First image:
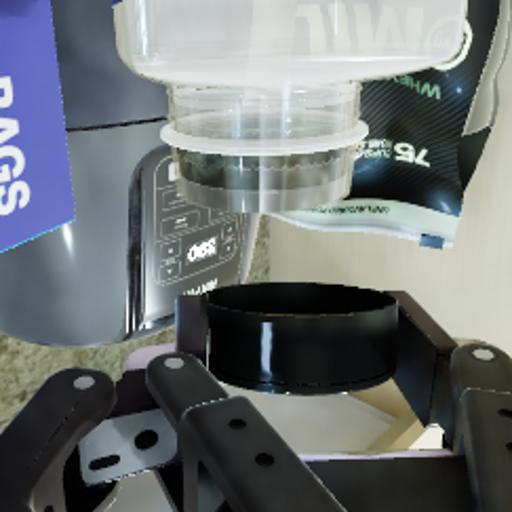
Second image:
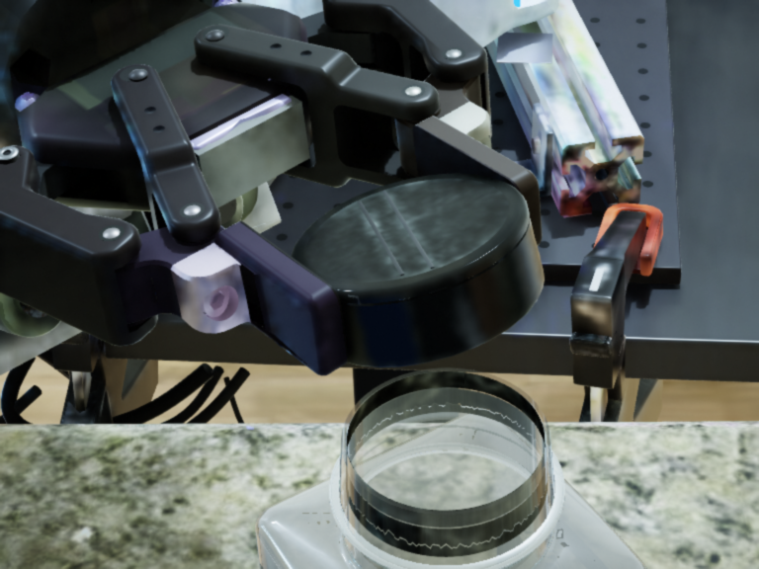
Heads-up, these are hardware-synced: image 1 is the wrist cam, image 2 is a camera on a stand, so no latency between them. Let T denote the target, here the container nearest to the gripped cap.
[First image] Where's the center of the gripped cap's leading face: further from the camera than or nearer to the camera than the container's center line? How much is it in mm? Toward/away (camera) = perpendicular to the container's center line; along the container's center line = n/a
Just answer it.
12.6 mm nearer
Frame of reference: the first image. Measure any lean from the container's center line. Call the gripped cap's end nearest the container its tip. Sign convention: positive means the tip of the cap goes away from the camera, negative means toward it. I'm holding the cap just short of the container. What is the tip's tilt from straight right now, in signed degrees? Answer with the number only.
16.5
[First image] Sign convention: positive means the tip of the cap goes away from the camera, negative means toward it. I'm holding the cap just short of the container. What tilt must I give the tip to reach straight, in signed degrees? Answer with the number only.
-16.5
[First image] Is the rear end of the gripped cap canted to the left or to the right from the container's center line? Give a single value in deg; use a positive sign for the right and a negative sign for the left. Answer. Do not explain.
0.5
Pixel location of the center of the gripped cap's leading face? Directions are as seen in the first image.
(295, 296)
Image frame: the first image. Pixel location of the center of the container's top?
(262, 187)
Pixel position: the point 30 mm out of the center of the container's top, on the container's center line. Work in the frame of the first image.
(262, 282)
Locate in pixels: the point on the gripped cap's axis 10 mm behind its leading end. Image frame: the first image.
(295, 331)
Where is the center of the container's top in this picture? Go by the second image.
(445, 437)
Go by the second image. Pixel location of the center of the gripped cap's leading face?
(427, 302)
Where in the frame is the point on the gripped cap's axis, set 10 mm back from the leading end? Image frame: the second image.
(416, 264)
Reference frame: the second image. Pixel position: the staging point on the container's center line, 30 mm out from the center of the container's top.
(442, 340)
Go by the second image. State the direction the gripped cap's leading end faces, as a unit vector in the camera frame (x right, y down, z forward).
[0.25, 0.86, 0.46]
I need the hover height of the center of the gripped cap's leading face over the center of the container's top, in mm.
28.0
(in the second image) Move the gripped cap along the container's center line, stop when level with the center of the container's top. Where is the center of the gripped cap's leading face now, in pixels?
(430, 392)
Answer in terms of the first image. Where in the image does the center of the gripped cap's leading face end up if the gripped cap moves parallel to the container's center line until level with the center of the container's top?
(297, 200)
